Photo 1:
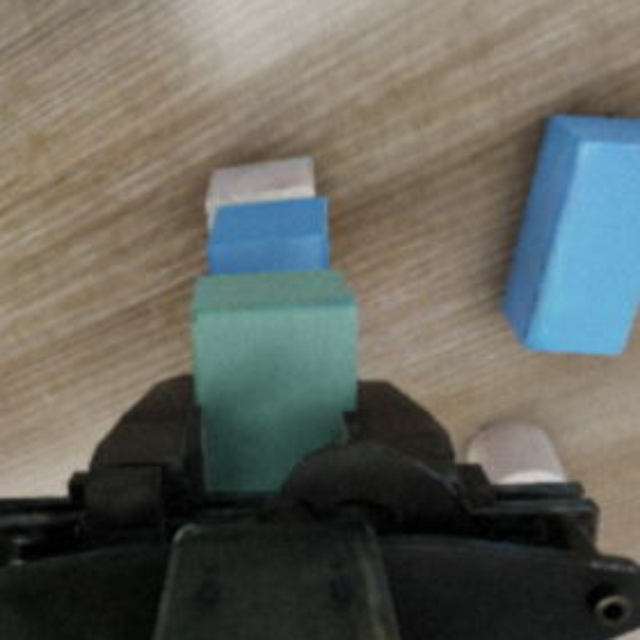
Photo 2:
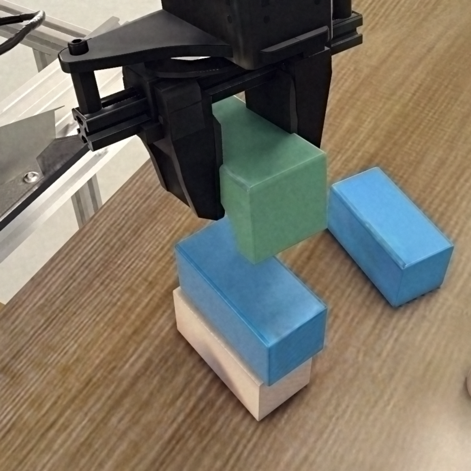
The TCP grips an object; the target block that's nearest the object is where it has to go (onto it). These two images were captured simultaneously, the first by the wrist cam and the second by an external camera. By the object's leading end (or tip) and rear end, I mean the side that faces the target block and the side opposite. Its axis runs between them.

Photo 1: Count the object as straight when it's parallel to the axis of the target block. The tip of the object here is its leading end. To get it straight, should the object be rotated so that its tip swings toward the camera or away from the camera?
Toward the camera
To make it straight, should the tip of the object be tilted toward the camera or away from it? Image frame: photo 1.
The tip should be tilted 10.9° toward the camera.
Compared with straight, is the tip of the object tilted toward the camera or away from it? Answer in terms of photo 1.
The tip is tilted 10.9° away from the camera.
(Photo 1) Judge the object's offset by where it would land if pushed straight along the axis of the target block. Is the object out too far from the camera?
No
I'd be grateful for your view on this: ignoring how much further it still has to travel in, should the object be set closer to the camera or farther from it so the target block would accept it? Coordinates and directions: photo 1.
farther
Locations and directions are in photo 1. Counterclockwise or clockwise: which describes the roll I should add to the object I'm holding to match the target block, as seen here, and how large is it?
Counterclockwise, 2.8°.
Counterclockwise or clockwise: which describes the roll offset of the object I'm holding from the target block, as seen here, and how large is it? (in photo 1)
Clockwise, 2.8°.
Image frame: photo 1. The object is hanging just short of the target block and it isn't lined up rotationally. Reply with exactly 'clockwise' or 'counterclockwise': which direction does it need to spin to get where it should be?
counterclockwise
